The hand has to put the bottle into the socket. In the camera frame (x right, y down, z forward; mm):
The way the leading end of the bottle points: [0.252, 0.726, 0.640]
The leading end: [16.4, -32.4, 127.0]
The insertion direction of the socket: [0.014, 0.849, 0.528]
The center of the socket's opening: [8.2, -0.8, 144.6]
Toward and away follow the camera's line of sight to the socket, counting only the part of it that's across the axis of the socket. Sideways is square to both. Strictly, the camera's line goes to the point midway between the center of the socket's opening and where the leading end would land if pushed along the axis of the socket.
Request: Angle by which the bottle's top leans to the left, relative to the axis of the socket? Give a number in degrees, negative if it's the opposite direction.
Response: 13

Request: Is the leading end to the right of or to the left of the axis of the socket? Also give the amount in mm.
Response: Right, 8 mm

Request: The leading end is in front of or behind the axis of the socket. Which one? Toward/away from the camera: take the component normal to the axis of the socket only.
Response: Behind

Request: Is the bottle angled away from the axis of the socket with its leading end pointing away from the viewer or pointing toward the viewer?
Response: Away
